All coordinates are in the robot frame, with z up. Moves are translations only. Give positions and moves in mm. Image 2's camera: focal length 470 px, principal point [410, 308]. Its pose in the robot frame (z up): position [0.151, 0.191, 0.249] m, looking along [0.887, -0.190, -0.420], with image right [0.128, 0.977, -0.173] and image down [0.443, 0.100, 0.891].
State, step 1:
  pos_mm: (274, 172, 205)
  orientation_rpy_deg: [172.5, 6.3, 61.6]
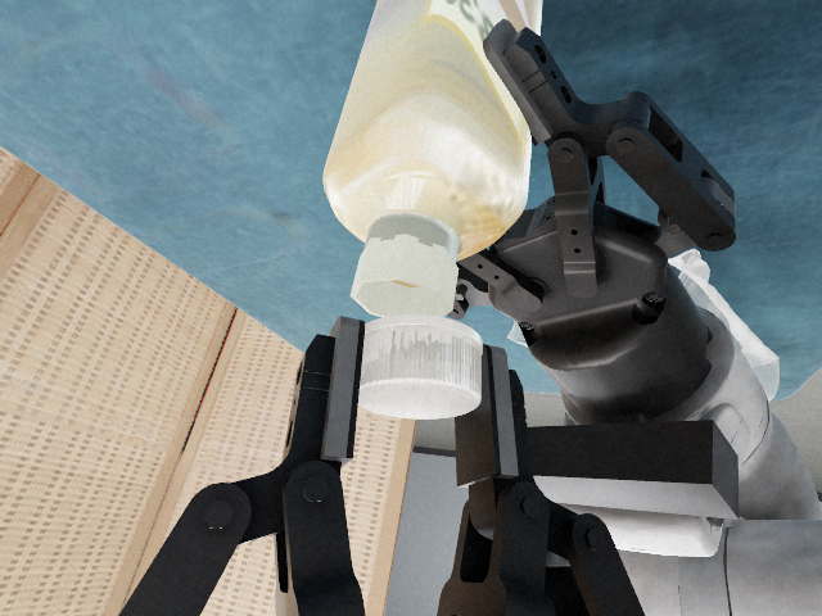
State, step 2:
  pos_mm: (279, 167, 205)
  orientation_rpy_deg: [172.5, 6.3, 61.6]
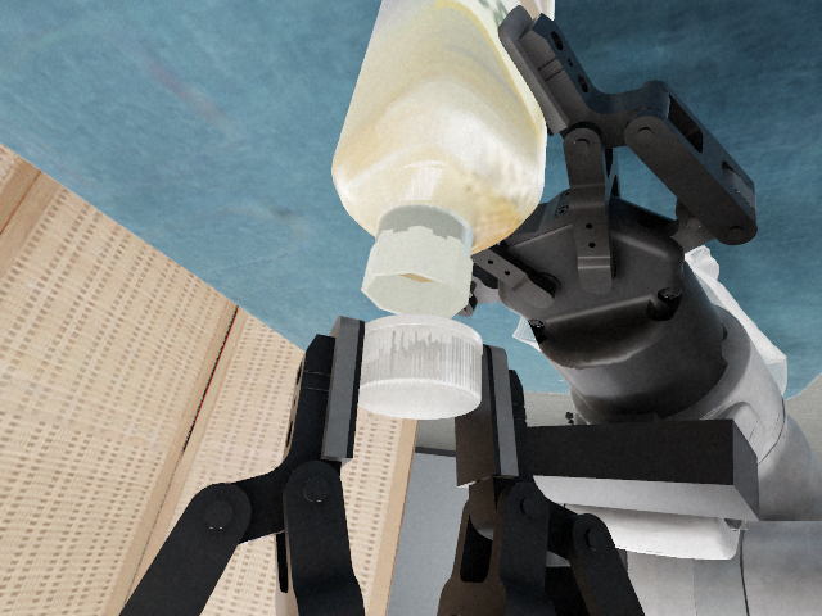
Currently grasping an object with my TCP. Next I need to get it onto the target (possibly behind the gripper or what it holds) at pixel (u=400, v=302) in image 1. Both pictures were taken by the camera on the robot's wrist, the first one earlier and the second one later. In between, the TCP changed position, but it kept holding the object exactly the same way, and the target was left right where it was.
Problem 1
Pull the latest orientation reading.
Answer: [172.5, 6.3, 61.6]
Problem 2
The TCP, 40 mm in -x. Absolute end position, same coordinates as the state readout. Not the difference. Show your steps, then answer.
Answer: Now at (279, 167, 205)
Move by (-40, 0, 0)
x: 279 - 40 = 239
y: 167 + 0 = 167
z: 205 + 0 = 205
Answer: (239, 167, 205)
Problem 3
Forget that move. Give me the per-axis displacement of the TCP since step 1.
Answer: (5, -5, 0)
